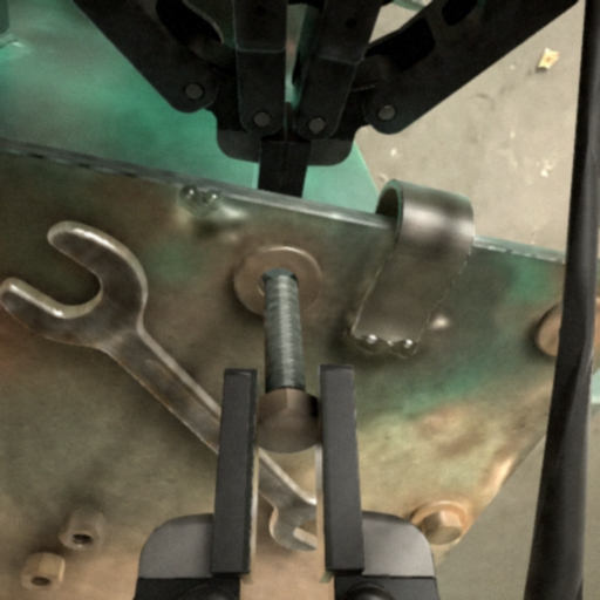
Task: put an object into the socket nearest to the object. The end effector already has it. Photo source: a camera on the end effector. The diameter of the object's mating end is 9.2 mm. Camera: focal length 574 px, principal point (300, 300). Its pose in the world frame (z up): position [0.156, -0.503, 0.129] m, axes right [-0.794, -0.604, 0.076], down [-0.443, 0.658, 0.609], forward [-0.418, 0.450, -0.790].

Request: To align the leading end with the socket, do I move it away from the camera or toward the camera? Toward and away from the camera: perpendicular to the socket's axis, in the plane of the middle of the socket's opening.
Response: Away
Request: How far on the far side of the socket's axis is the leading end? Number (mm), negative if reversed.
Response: -1.7
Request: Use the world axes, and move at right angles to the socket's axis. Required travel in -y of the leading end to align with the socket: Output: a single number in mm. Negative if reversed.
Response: -1.7
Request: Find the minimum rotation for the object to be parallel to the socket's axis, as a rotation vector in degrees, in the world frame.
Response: [5, 2, 0]
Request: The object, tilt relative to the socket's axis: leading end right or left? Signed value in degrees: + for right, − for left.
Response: +1
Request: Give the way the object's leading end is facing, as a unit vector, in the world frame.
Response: [0.04, -0.08, -1.00]
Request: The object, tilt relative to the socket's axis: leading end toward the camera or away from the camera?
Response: Toward
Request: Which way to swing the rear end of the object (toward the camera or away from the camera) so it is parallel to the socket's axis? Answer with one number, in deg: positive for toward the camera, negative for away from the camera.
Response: +5
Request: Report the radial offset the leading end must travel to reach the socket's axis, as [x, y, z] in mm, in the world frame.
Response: [-0.6, 1.7, 0.0]
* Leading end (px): (280, 286)
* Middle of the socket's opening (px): (278, 284)
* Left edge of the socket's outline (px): (257, 286)
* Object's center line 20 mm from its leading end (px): (283, 341)
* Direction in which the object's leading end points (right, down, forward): [-0.05, -0.68, 0.73]
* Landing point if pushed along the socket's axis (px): (280, 279)
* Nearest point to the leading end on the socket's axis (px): (278, 292)
